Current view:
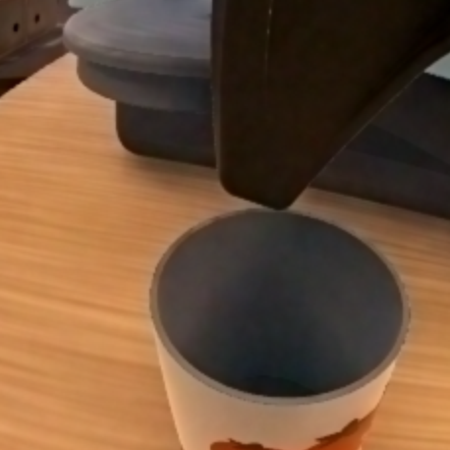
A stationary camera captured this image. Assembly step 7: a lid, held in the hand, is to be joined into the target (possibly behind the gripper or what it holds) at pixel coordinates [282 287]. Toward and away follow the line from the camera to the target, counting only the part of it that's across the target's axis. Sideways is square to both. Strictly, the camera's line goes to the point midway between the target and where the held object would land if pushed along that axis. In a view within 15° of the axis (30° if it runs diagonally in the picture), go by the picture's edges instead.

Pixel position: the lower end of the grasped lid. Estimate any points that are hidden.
[207, 62]

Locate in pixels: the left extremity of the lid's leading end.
[86, 56]

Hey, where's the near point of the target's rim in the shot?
[294, 399]

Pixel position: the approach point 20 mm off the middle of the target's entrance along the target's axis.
[300, 182]

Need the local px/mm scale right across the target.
5.9

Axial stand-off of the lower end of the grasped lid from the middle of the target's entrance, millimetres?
29 mm

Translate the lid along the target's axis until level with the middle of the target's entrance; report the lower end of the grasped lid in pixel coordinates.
[193, 216]

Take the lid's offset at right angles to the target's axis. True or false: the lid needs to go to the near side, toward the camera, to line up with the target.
True

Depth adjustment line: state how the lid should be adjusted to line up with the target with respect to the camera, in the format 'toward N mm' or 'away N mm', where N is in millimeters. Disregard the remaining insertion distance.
toward 18 mm

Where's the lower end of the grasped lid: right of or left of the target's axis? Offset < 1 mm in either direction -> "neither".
left

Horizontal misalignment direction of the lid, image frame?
left

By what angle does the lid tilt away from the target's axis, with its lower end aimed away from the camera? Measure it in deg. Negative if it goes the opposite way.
-2

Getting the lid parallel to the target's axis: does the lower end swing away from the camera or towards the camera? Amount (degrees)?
away, 2 deg
